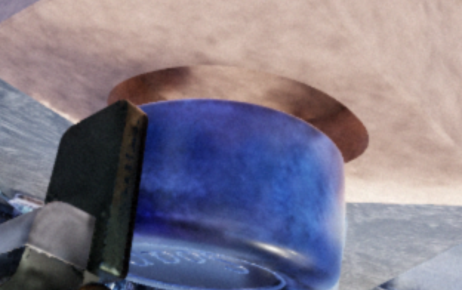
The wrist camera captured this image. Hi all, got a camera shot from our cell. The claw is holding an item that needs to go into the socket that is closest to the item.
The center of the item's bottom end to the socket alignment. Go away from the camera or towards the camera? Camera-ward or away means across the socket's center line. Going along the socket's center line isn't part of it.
away

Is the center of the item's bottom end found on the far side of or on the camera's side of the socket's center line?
camera's side

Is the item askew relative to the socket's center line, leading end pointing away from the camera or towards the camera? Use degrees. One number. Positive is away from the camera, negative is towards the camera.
+4

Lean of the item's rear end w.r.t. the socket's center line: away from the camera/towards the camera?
towards
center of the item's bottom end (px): (199, 153)
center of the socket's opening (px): (222, 126)
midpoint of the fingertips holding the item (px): (188, 159)
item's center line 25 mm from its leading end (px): (180, 251)
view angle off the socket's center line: 67°
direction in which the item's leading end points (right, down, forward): [0.23, -0.82, 0.52]
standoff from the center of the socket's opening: 10.9 mm
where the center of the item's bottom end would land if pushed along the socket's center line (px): (210, 117)
